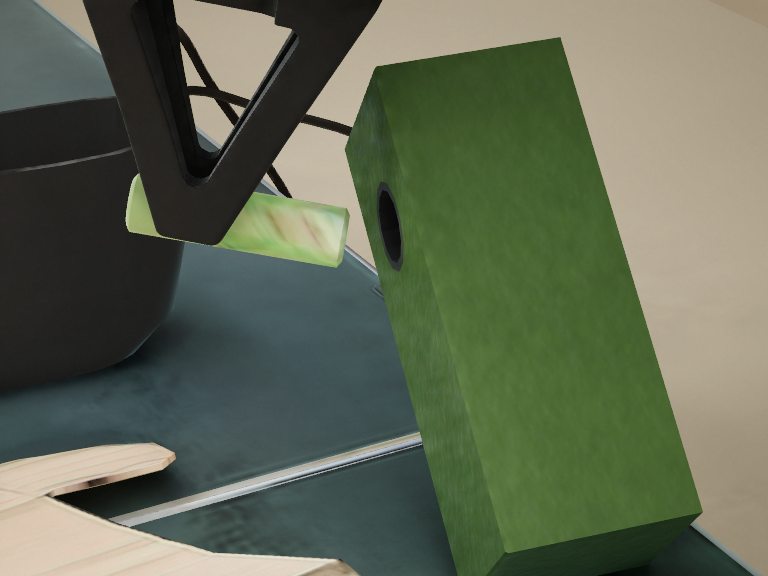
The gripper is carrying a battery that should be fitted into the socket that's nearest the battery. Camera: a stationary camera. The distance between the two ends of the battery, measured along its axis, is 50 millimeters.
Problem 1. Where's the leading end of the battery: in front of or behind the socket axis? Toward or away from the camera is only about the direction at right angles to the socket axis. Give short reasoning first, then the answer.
Leading end at (345, 238), socket at (389, 226)
Gap along the axis ≈ 9.6 mm
Pushed straight in, it lands at (385, 231)
Its miss has a component of 4.8 px away from the viewer
Scale that way ≈ 1.07 px/mm
Offset = 4.8 / 1.07 = 4.5 mm
Answer: Behind

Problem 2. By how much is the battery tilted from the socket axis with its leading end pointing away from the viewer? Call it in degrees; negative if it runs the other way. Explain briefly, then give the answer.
If it were straight, the battery would be seen about 77° from end-on
It's seen about 91° from end-on
Its tail end leans 91 - 77 = 14° away from the viewer, so its leading end points toward the viewer
Answer: -14

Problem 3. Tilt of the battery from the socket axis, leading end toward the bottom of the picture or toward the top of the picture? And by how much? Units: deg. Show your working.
Leading end at (345, 238)
50 mm back along its center line: (130, 201)
If it were straight, that would be at (131, 276)
The difference has a component of 74.9 px toward the top of the picture
At about 4.42 px/mm, that's 74.9 / 4.42 = 16.9 mm
Its tail end leans asin(16.9 / 50) = 20° that way, so its leading end points toward the bottom of the picture
Answer: 20° down
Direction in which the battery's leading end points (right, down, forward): [0.99, 0.17, 0.00]
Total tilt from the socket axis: 24°
